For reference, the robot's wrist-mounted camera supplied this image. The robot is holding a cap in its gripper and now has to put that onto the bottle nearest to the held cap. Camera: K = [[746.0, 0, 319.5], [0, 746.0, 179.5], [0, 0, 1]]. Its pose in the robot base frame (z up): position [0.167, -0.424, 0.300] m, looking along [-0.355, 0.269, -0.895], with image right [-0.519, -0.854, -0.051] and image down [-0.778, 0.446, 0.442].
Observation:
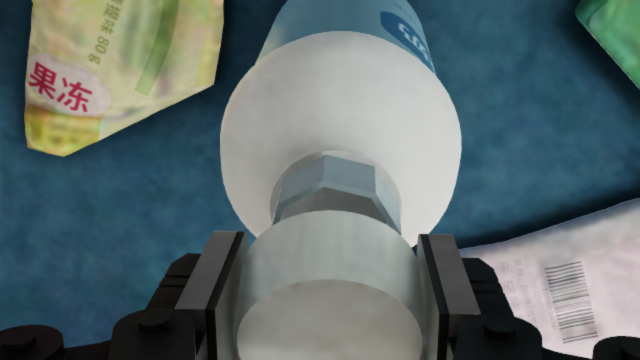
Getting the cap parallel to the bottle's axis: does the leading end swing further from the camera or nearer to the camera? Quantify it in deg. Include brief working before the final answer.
If it were straight, the cap would be seen about 34° from end-on
It's seen about 45° from end-on
Its rear end leans 45 - 34 = 11° further from the camera, so its leading end points nearer to the camera
Answer: Further, 11 deg
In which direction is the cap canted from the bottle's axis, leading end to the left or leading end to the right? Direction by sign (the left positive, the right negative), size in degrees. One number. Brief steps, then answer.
Leading end at (330, 279)
10 mm back along its center line: (330, 315)
If it were straight, that would be at (328, 308)
The difference has a component of 2.0 px to the right
At about 5.23 px/mm, that's 2.0 / 5.23 = 0.4 mm
Its rear end leans asin(0.4 / 10) = 2° that way, so its leading end points to the left
Answer: 2
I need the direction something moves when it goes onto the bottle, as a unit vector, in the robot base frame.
[0.00, 0.00, -1.00]
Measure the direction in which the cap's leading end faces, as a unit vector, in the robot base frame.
[0.17, -0.07, -0.98]
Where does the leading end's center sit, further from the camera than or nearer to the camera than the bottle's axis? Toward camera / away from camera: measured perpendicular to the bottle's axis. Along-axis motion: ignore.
Nearer
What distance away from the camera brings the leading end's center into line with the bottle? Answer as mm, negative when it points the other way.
1.7
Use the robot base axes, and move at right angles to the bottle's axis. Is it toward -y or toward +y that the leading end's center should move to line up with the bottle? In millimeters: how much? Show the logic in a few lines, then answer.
Move to the right ≈ 0.1 mm, along [-0.56, -0.83, 0.00]
Move further from the camera ≈ 1.7 mm, along [-0.83, 0.56, 0.00]
y: 0.1 × -0.83 + 1.7 × 0.56 = 0.9 mm
Answer: +y, 0.9 mm
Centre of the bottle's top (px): (333, 241)
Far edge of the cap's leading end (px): (325, 338)
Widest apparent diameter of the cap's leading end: 178 px
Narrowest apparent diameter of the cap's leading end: 127 px
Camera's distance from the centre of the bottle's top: 16.8 cm
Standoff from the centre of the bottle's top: 17.7 mm
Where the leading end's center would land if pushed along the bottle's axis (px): (333, 234)
